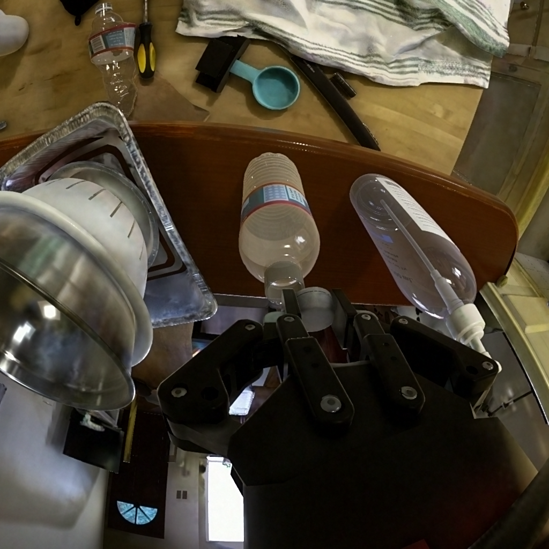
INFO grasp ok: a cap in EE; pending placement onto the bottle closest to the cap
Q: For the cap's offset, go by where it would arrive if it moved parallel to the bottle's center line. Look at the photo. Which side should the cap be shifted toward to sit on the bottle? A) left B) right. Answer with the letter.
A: A

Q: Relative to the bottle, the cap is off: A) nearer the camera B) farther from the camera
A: B

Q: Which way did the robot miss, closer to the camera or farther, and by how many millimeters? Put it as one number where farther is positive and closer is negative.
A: +3 mm

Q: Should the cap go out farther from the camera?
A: No
